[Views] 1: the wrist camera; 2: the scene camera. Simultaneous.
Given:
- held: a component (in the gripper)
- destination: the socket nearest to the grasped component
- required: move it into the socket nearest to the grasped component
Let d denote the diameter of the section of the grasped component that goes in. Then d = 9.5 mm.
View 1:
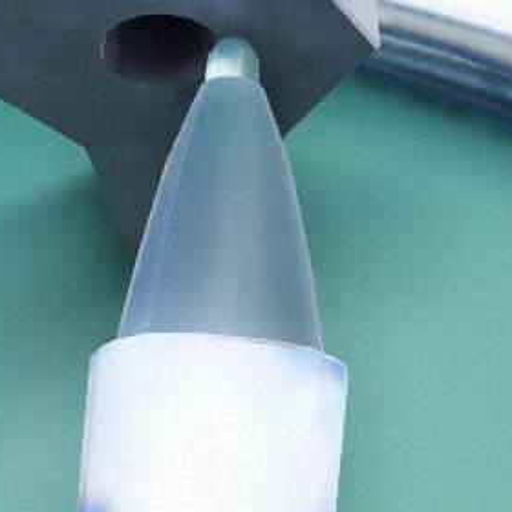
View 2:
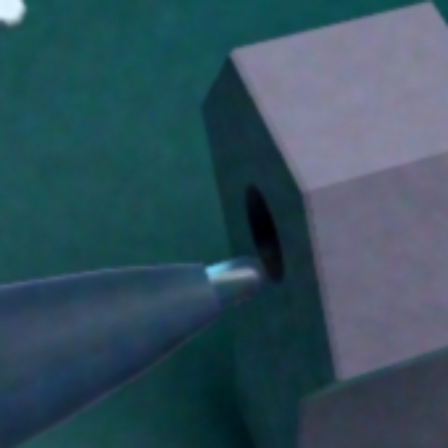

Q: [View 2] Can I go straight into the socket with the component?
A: Not yet. Swing the component's back end 5° up in the image and 8° towards the camera, pivoting on its leading end. Shift the component 3 mm up in the image and 7 mm away from the camera. Then push it straight in.
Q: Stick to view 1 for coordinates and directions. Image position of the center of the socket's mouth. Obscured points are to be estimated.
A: (160, 51)
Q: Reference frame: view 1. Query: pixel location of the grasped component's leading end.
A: (232, 43)
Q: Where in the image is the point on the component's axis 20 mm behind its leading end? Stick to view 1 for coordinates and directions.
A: (232, 227)
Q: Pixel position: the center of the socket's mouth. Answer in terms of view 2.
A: (264, 234)
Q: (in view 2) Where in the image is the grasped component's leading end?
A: (264, 269)
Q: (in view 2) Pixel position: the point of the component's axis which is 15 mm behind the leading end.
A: (120, 326)
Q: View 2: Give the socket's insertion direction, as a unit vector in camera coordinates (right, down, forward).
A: [0.89, -0.26, 0.38]
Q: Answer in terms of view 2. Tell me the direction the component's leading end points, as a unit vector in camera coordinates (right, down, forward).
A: [0.90, -0.36, 0.24]
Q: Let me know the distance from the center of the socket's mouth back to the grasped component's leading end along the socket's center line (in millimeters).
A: 3
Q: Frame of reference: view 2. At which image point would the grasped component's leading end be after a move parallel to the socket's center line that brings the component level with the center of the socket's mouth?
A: (288, 262)
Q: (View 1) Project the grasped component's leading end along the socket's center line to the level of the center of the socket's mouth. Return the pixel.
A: (232, 25)
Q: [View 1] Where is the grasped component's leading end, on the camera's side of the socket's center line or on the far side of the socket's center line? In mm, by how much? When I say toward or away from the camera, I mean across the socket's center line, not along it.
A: 4 mm to the camera's side
